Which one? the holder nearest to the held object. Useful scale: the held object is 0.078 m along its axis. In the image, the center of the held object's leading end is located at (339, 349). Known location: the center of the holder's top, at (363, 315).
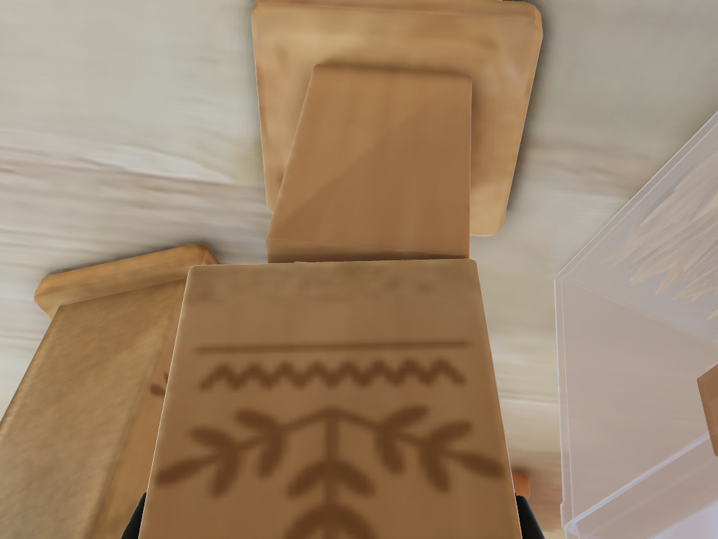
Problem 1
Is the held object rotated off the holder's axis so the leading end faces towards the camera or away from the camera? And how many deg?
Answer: 0°

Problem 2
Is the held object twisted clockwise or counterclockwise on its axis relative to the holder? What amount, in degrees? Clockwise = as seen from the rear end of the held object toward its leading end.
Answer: counterclockwise, 3°

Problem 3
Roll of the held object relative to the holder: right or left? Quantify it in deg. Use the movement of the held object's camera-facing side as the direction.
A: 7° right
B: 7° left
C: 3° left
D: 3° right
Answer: C

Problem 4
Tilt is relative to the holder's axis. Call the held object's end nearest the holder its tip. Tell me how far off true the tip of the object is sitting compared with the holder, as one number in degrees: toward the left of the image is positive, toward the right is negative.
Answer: 7°

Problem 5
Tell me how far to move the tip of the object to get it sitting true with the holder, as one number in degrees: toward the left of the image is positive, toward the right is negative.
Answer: -7°

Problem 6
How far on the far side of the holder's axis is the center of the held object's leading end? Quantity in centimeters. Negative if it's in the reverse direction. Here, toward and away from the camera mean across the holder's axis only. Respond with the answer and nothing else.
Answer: +0.43

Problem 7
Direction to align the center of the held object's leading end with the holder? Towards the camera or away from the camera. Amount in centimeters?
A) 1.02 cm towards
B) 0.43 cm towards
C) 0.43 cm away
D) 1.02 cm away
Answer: B

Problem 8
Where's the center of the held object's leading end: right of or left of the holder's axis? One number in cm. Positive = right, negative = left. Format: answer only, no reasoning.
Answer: -0.31

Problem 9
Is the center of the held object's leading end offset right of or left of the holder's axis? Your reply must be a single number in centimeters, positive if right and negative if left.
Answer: -0.31

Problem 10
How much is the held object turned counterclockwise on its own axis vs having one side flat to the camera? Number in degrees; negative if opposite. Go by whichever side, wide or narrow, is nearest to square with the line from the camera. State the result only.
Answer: +3

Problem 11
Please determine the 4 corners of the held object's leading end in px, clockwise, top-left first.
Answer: (187, 264), (477, 254), (459, 417), (231, 424)

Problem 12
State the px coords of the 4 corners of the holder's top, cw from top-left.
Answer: (262, 238), (472, 256), (449, 381), (274, 364)

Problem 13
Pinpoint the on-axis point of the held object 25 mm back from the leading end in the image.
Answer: (338, 488)

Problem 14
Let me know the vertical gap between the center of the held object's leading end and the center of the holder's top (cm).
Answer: 0.45 cm

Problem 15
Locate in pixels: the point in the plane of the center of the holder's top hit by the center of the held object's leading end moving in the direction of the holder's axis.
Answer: (342, 329)

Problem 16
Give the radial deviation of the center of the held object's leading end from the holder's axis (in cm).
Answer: 0.53 cm
